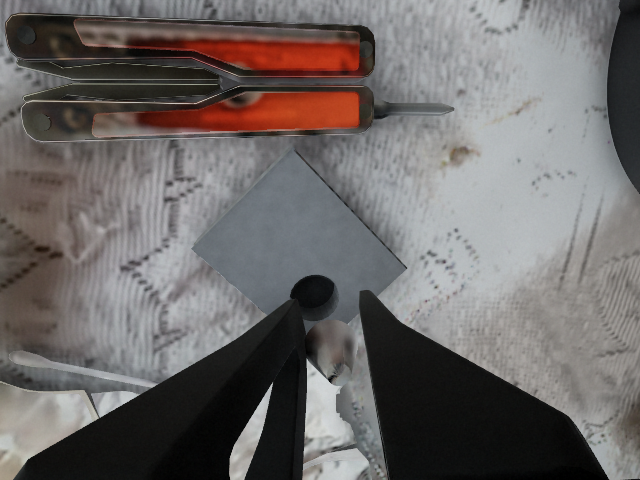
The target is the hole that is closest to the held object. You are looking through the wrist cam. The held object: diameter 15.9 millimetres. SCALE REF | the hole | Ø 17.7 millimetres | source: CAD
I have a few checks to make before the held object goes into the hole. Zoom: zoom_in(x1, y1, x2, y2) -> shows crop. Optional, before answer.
zoom_in(240, 240, 450, 450)
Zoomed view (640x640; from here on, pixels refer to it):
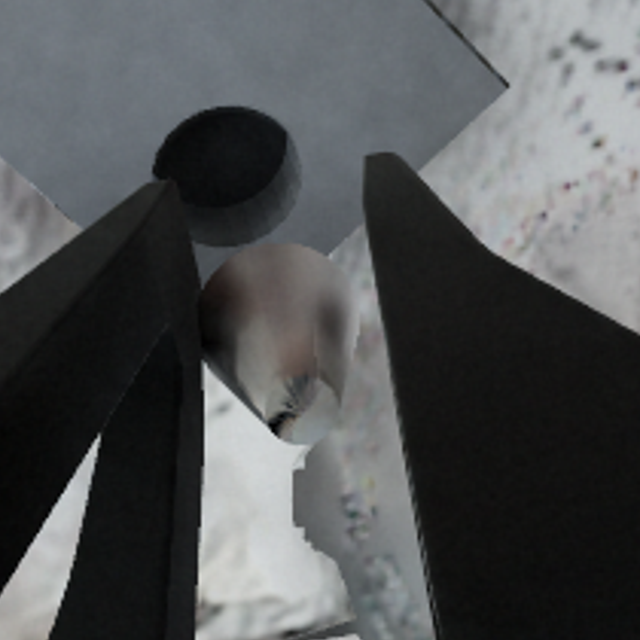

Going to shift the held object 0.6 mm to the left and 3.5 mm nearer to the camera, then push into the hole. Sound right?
Not yet. Tilt the held object's back end 6 degrees further from the camera, pivoting on its leading end. Then make that move, and guide it straight in.
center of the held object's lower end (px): [276, 321]
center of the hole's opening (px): [227, 177]
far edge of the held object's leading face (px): [299, 395]
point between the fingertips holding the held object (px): [280, 221]
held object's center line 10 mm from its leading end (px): [291, 367]
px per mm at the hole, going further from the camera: 7.9
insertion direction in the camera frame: [-0.13, -0.25, 0.96]
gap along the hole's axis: 27.9 mm
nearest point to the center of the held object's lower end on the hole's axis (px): [261, 292]
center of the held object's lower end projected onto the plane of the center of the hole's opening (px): [240, 202]
